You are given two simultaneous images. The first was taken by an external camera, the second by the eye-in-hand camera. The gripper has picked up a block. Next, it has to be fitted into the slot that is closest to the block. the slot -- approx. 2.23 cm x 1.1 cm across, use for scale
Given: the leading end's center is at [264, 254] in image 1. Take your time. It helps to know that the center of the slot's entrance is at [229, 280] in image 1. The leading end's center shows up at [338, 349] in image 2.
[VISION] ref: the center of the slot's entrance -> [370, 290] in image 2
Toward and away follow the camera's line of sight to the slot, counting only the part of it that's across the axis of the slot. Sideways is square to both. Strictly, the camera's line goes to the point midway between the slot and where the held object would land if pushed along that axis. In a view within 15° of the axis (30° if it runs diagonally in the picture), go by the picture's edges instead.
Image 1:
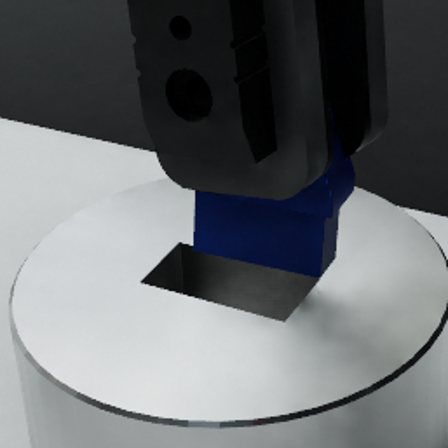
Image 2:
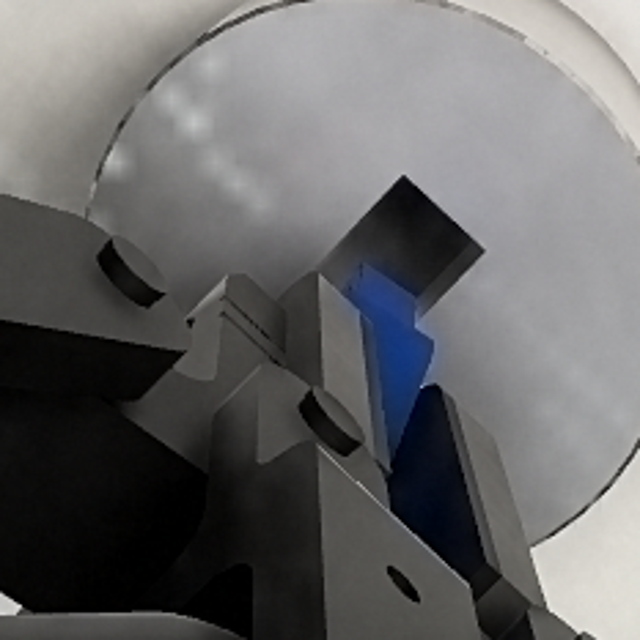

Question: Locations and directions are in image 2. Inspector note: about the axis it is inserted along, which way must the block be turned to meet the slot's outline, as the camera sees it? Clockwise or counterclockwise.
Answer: clockwise
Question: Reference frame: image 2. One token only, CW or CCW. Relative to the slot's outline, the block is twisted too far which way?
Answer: CCW
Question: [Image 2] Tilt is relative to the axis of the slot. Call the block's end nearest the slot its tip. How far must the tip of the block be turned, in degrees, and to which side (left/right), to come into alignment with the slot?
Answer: 7 degrees, right
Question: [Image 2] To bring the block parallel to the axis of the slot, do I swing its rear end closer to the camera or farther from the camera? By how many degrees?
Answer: 4° closer
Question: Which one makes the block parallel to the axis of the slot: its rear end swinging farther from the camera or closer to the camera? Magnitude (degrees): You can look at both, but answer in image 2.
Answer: 4° closer
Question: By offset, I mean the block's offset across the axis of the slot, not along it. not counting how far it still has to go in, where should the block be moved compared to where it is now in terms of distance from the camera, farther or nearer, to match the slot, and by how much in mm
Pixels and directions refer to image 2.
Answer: nearer, 5.0 mm
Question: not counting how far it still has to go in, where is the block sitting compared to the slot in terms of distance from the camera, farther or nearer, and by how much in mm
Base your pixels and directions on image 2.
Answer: farther, 5.0 mm
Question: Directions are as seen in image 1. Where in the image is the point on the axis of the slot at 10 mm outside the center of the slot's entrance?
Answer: [225, 218]
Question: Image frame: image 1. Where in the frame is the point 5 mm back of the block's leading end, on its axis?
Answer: [266, 220]
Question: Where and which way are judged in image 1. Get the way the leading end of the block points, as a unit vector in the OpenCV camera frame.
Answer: [-0.04, 0.87, 0.48]
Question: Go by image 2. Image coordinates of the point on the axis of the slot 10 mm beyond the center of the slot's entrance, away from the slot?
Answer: [353, 323]
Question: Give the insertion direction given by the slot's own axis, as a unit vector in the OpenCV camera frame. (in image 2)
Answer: [0.19, -0.09, 0.98]
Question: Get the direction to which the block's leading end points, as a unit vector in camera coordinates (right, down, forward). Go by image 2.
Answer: [0.10, -0.20, 0.97]
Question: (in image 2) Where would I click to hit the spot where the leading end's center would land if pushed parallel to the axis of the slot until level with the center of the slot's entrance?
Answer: [346, 332]
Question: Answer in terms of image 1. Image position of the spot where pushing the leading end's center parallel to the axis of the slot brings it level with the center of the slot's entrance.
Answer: [265, 284]
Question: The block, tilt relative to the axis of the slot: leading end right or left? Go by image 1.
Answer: left
